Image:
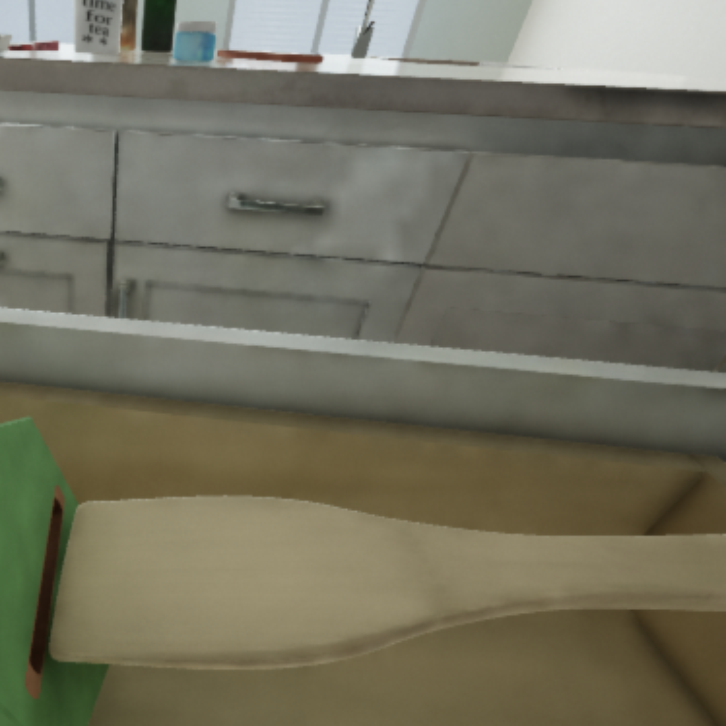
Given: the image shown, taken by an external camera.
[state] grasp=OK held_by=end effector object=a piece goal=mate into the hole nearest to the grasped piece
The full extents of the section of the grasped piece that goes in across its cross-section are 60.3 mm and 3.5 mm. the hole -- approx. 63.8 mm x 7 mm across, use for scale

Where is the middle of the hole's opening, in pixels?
[48, 573]

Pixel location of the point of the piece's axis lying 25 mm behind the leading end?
[144, 571]

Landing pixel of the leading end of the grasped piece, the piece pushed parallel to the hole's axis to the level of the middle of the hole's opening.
[49, 573]

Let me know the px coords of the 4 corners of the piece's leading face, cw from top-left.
[73, 506], [75, 512], [47, 654], [45, 648]

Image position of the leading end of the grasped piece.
[62, 571]

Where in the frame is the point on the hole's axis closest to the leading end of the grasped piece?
[61, 571]

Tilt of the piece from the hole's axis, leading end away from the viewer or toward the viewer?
toward

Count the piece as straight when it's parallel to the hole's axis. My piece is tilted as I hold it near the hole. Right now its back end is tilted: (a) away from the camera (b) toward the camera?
a

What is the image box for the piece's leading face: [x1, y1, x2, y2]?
[45, 506, 75, 654]
